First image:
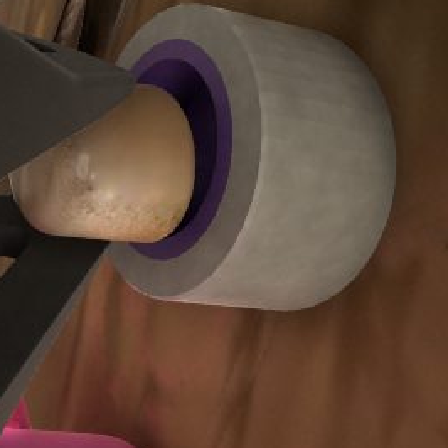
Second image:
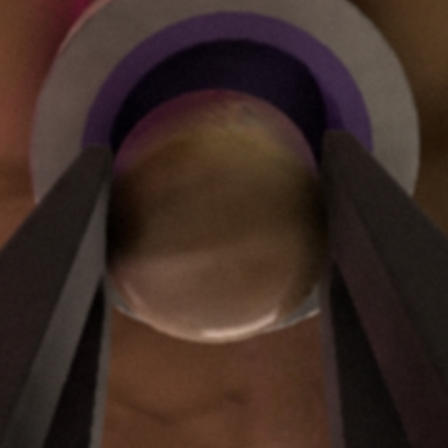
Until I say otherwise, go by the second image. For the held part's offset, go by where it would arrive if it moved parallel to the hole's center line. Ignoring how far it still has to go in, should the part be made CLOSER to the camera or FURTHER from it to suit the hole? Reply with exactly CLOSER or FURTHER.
CLOSER
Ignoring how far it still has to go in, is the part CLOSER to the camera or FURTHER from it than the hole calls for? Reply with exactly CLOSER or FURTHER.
FURTHER
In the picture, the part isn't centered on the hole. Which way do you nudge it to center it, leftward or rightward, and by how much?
Rightward, 2.8 mm
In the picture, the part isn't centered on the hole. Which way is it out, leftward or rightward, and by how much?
Leftward, 2.8 mm
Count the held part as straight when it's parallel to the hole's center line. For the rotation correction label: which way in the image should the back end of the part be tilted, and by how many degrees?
Right, 4°
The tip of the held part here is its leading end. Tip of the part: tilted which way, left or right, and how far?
4° to the right
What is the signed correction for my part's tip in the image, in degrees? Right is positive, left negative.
-4°
